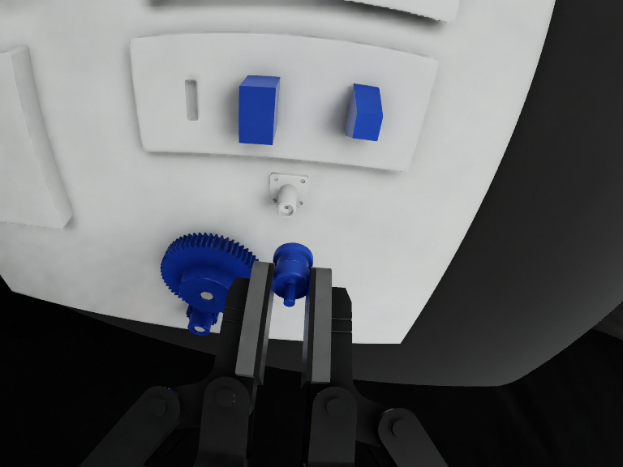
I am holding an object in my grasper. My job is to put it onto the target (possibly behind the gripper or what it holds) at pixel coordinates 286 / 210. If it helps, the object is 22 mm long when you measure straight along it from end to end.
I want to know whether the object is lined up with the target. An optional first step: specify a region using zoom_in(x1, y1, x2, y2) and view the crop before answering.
zoom_in(190, 190, 340, 340)
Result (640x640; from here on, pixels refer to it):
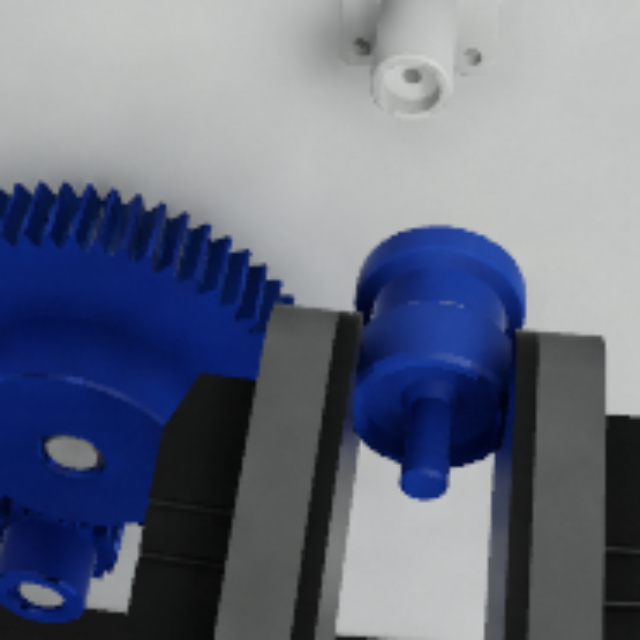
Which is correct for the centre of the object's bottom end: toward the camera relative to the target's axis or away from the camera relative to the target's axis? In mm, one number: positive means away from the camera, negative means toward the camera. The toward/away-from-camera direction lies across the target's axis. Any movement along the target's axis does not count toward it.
0
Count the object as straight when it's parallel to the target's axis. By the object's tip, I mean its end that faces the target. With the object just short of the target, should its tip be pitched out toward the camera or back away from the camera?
Out toward the camera
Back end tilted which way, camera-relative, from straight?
Toward the camera.
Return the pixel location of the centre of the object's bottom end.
[441, 287]
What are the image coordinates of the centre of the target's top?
[410, 89]
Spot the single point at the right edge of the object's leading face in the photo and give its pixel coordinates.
[525, 295]
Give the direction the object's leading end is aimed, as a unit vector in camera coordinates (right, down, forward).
[0.02, -0.60, 0.80]
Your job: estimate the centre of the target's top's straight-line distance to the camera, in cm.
13.7 cm
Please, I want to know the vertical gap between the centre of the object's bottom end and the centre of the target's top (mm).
27
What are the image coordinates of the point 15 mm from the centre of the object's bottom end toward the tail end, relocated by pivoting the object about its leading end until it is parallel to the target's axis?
[433, 425]
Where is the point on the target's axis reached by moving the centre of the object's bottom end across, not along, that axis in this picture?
[390, 282]
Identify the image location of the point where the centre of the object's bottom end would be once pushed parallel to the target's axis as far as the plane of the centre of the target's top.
[454, 94]
